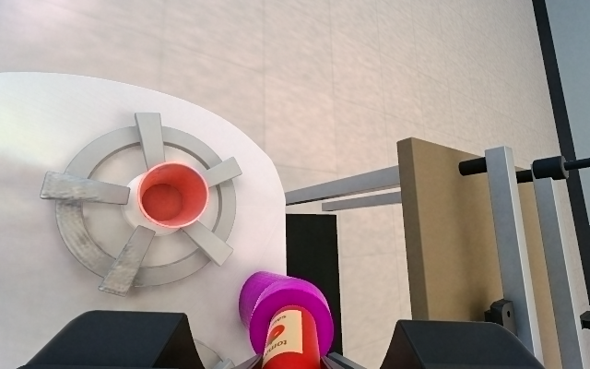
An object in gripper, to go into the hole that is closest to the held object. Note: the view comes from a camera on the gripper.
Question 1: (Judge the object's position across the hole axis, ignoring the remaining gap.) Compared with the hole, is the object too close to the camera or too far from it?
Too close
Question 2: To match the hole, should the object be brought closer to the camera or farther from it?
Farther
